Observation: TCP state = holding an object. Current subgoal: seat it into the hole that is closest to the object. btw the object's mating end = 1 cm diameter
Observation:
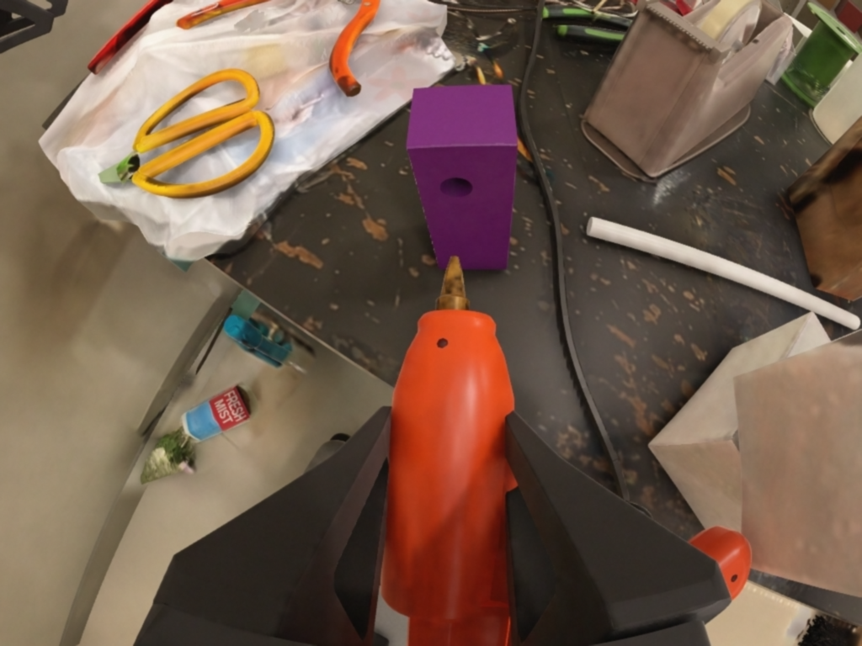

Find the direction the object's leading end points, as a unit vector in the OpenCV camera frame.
[0.06, -0.97, 0.22]
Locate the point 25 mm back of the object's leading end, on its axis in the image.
(451, 337)
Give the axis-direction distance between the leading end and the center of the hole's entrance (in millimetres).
28 mm
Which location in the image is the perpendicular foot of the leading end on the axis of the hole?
(454, 260)
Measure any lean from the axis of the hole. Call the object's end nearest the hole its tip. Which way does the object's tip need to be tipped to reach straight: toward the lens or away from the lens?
Away from the lens, by 4.4°.
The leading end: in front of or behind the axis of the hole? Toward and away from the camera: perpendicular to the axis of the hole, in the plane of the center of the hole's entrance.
in front
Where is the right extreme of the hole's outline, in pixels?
(472, 188)
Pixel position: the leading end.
(454, 257)
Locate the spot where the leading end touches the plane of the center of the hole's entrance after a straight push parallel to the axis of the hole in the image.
(456, 183)
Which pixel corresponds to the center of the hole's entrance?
(456, 187)
